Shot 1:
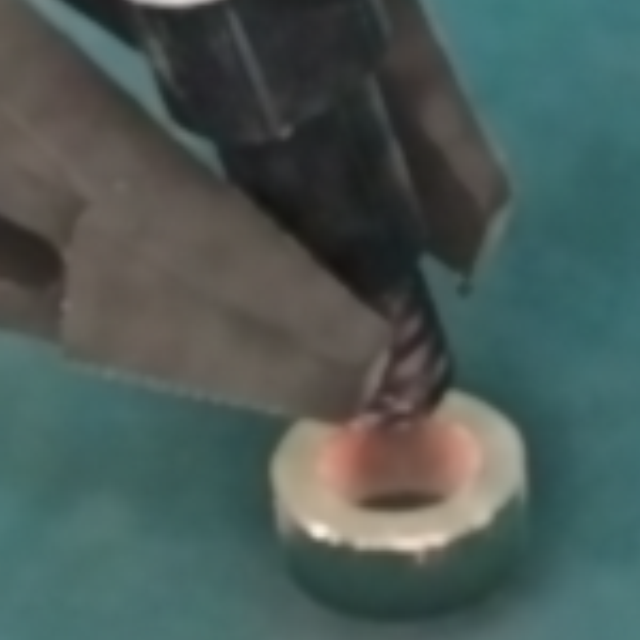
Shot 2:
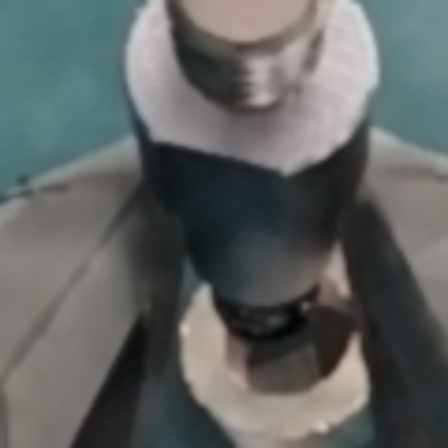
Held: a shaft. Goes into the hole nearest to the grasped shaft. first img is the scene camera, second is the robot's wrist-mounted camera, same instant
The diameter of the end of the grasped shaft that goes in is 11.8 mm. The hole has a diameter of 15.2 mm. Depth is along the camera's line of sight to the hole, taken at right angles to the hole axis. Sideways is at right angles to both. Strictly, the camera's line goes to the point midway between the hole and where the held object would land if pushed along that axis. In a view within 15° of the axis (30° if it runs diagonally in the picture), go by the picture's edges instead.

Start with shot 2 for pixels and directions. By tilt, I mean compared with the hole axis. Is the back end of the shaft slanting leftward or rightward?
It slants rightward.
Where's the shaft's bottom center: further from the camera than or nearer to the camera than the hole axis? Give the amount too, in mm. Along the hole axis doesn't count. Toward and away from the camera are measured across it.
0.3 mm further
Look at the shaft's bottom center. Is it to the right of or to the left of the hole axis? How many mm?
0.2 mm left
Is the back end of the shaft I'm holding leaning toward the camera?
Yes.
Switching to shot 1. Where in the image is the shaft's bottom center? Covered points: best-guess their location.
(396, 393)
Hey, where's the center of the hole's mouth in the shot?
(398, 462)
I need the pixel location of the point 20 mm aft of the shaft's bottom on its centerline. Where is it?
(338, 240)
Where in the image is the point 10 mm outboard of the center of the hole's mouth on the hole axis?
(392, 381)
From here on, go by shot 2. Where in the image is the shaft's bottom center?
(266, 300)
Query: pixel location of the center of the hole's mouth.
(287, 332)
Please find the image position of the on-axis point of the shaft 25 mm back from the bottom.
(260, 212)
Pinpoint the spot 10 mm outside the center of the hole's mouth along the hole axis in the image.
(266, 295)
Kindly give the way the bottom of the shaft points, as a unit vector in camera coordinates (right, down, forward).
[-0.05, 0.41, 0.91]
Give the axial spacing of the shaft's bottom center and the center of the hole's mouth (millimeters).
8.4
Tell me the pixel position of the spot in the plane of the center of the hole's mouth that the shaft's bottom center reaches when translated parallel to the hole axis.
(285, 331)
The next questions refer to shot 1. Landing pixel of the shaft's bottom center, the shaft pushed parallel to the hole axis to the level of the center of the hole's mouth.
(401, 461)
